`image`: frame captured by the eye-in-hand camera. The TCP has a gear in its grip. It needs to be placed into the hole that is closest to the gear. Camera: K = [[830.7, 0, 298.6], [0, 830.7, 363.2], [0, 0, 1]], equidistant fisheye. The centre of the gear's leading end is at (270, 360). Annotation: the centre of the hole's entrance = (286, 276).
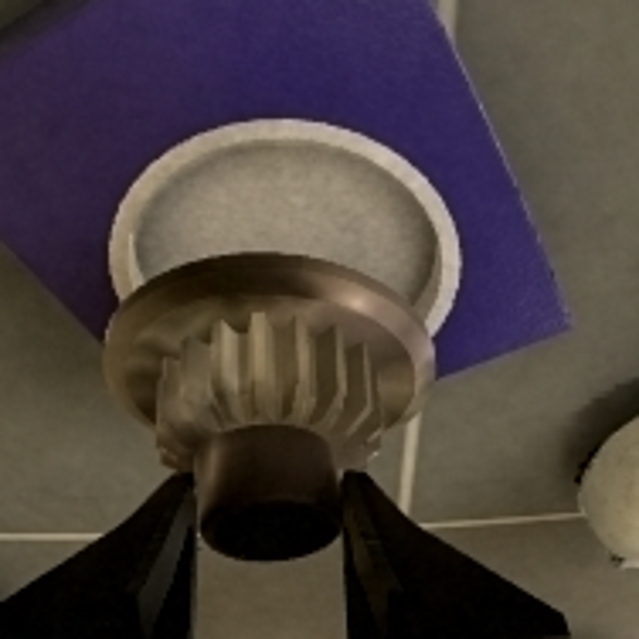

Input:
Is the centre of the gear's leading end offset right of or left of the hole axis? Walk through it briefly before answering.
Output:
Leading end at (270, 360), hole at (286, 276)
Gap along the axis ≈ 22.9 mm
Pushed straight in, it lands at (270, 297)
Its miss has a component of 15.9 px left
Scale that way ≈ 3.87 px/mm
Offset = 15.9 / 3.87 = 4.1 mm
So: left
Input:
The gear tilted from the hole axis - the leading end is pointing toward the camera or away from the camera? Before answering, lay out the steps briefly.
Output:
If it were straight, the gear would be seen about 46° from end-on
It's seen about 54° from end-on
Its back end leans 54 - 46 = 8° away from the camera, so its leading end points toward the camera
So: toward
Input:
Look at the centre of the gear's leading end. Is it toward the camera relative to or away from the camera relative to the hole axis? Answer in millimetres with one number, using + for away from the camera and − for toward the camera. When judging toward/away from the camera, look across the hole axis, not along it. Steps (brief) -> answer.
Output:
Leading end at (270, 360), hole at (286, 276)
Gap along the axis ≈ 22.9 mm
Pushed straight in, it lands at (270, 297)
Its miss has a component of 21.1 px away from the camera
Scale that way ≈ 2.91 px/mm
Offset = 21.1 / 2.91 = 7.3 mm
So: +7.3
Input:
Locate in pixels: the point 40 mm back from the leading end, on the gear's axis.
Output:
(269, 511)
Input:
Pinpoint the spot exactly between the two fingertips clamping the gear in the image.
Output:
(268, 493)
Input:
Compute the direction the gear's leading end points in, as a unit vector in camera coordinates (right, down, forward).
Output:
[-0.01, -0.81, 0.58]
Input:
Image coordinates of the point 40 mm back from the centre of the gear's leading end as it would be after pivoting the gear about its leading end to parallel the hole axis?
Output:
(270, 498)
